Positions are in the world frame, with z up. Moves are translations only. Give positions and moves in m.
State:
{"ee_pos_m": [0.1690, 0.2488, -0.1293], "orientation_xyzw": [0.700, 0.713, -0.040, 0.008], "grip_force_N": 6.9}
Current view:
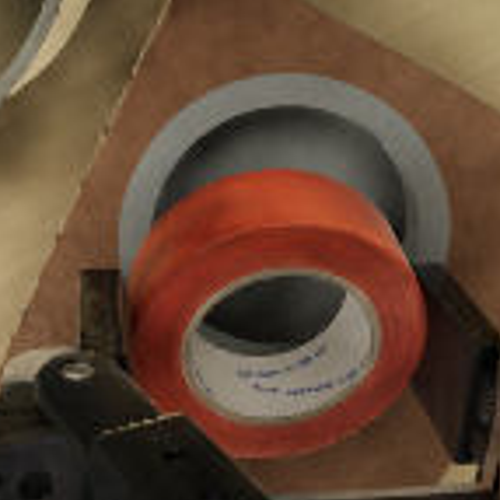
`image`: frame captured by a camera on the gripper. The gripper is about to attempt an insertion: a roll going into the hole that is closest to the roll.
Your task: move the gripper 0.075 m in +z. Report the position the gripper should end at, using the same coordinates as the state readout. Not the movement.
[0.1690, 0.2488, -0.0543]
